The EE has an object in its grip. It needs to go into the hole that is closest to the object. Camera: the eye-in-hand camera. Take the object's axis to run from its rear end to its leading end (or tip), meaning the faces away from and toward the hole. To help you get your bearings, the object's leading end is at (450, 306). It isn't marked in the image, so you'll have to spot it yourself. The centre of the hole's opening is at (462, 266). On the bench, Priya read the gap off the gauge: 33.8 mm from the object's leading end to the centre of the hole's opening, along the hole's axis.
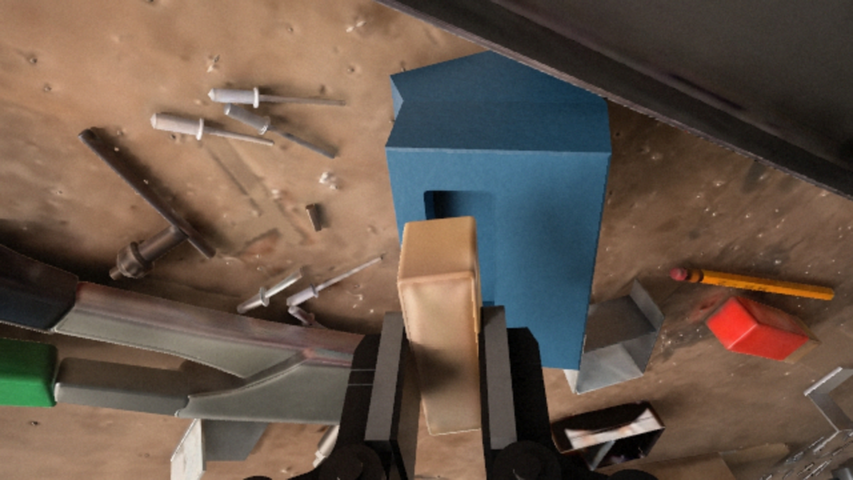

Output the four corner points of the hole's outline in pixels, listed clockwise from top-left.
(422, 188), (493, 191), (494, 329), (437, 324)
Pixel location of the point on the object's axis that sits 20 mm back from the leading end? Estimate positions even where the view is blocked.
(449, 365)
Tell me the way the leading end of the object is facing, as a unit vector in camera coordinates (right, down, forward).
[0.05, -0.62, 0.78]
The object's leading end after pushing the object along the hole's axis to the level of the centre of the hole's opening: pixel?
(466, 223)
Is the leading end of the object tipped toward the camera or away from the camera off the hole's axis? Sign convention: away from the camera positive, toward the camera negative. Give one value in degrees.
+5
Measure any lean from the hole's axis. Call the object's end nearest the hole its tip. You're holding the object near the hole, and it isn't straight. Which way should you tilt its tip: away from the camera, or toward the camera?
toward
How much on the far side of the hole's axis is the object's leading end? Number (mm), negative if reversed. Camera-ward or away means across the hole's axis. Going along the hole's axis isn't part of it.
-18.8
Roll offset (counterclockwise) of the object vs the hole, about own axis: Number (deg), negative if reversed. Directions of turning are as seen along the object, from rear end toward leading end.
+2
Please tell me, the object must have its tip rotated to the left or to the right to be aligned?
To the right.
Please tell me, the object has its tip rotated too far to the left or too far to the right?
Too far to the left.
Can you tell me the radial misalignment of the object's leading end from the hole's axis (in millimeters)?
18.9 mm
